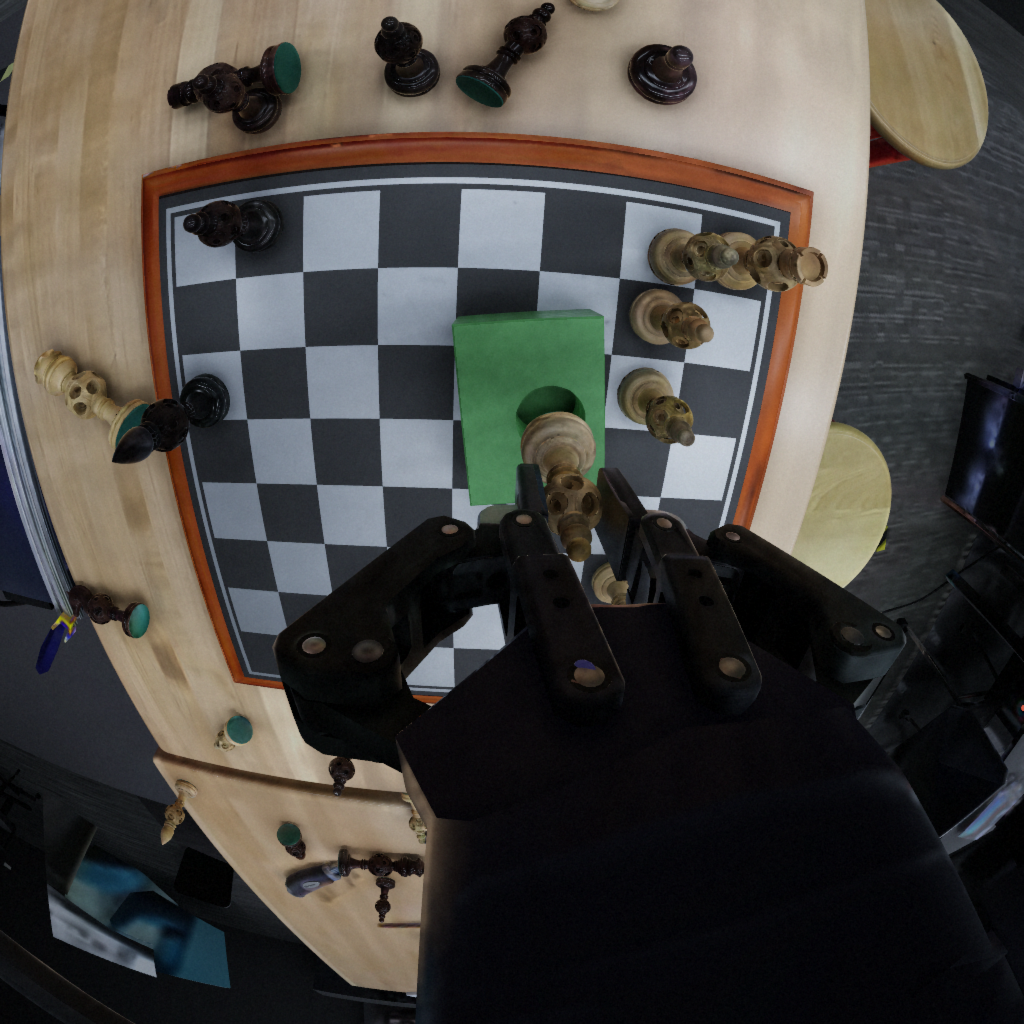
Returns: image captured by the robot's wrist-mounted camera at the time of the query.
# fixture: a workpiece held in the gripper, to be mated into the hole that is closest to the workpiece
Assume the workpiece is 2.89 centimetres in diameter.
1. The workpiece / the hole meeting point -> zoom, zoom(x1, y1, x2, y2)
zoom(450, 290, 720, 560)
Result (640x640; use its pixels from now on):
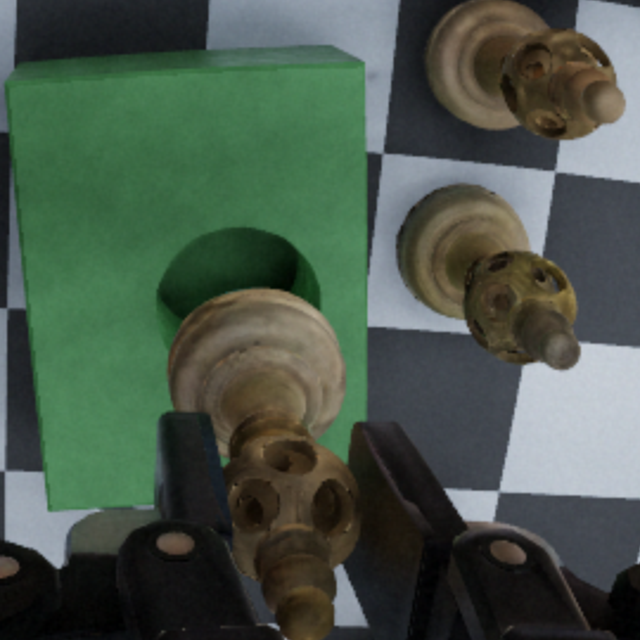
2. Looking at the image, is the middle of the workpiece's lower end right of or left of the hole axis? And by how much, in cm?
0.0 cm
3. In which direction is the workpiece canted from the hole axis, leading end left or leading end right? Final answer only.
Right
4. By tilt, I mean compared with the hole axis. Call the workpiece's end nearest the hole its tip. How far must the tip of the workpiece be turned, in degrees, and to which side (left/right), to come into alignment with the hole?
3.0 degrees, left
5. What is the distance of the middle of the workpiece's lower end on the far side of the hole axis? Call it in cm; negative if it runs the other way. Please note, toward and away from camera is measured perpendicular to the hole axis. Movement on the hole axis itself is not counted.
0.0
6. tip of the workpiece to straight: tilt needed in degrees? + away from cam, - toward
+7.9°
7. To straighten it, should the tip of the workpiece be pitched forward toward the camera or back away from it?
The tip should be pitched back away from the camera.
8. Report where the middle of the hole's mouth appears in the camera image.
(239, 307)
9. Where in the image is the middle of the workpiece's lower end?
(253, 362)
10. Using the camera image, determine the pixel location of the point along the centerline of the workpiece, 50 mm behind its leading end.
(286, 544)
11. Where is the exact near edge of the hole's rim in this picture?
(214, 229)
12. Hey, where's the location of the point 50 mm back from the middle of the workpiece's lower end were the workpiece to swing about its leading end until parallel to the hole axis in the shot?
(293, 495)
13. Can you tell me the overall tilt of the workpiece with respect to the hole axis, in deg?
8.5°
